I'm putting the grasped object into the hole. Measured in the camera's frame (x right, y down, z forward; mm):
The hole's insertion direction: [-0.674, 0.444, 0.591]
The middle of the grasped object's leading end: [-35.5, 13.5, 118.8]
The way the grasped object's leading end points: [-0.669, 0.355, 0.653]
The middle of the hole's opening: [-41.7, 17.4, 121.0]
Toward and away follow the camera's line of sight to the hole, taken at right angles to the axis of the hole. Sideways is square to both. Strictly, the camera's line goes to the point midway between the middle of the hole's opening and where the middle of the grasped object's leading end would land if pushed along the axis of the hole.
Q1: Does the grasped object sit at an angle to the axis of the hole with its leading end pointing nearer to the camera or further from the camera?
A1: Further
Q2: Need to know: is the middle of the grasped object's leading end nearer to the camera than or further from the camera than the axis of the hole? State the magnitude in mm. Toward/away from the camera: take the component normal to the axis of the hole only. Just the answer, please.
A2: 3 mm further
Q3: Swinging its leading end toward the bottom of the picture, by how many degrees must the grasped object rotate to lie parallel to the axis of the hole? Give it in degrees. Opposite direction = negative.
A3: 3.5
